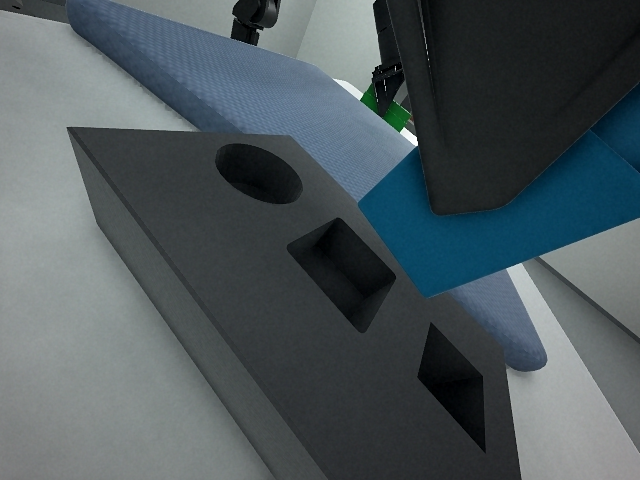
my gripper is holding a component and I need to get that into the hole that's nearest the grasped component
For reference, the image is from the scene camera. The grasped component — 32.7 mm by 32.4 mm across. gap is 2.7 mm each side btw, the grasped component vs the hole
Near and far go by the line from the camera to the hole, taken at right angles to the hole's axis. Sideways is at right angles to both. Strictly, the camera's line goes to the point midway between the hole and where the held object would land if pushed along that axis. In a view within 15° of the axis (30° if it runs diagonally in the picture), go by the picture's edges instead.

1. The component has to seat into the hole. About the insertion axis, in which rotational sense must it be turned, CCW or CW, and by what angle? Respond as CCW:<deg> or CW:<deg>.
CCW:9

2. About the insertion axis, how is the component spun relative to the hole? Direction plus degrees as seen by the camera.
CW 9°

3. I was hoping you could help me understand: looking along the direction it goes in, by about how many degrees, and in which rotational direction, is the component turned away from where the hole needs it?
9° clockwise

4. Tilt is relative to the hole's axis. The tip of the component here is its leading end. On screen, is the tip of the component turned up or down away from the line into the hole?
up

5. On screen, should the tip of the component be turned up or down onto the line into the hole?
down

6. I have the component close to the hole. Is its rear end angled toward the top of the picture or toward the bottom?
Bottom

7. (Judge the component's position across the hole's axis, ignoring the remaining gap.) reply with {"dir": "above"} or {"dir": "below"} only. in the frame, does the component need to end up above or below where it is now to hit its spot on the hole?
{"dir": "above"}

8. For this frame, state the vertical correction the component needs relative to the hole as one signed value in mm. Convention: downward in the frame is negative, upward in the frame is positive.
+6.1 mm

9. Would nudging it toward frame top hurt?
No

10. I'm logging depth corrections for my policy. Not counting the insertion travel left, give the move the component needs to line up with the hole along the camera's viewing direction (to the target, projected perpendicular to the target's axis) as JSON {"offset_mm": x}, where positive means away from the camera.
{"offset_mm": -5.0}

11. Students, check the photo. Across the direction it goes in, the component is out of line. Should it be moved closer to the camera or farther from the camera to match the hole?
Closer

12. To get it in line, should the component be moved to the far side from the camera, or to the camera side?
To the camera side, 5.0 mm.

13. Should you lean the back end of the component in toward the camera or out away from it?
away

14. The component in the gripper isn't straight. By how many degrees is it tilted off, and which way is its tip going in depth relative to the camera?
2°, tip away from the camera

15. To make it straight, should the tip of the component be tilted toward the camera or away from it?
The tip should be tilted 2° toward the camera.
